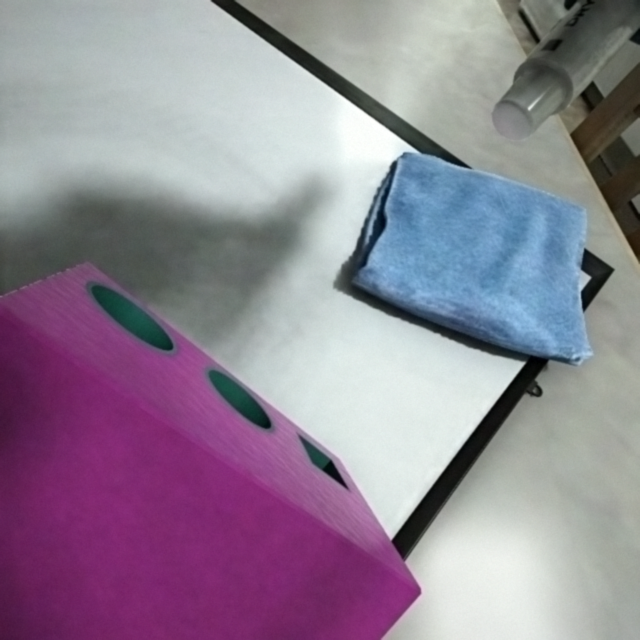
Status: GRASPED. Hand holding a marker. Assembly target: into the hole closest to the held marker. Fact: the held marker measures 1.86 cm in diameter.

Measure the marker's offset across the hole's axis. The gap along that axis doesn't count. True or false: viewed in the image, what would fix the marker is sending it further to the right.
False
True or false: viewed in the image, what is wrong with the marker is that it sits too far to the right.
True
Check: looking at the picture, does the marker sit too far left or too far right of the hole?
Too far right
